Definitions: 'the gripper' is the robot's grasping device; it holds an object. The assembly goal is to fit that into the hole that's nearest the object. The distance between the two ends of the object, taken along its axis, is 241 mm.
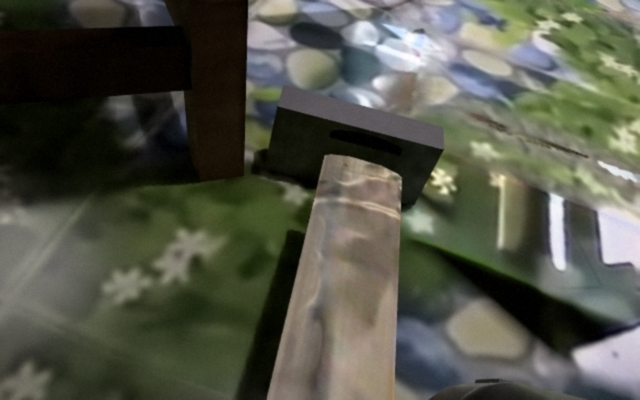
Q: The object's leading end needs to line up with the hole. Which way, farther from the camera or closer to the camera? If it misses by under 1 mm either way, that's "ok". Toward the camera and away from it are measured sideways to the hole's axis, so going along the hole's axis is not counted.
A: Farther
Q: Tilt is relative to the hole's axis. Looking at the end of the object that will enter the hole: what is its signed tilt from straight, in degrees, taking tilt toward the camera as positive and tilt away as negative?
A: -10.9°
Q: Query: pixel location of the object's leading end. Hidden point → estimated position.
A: (363, 167)
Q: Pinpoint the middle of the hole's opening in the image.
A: (366, 140)
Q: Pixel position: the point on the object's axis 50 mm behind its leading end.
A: (356, 219)
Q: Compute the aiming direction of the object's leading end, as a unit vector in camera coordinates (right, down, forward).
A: [0.13, -0.58, 0.81]
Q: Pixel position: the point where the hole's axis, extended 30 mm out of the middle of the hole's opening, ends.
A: (363, 173)
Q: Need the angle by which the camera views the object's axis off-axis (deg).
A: 32.2°
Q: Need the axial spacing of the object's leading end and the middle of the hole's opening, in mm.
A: 38 mm
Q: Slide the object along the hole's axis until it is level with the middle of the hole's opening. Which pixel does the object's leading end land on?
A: (367, 125)
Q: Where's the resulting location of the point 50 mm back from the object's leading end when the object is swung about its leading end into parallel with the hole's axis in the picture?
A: (356, 233)
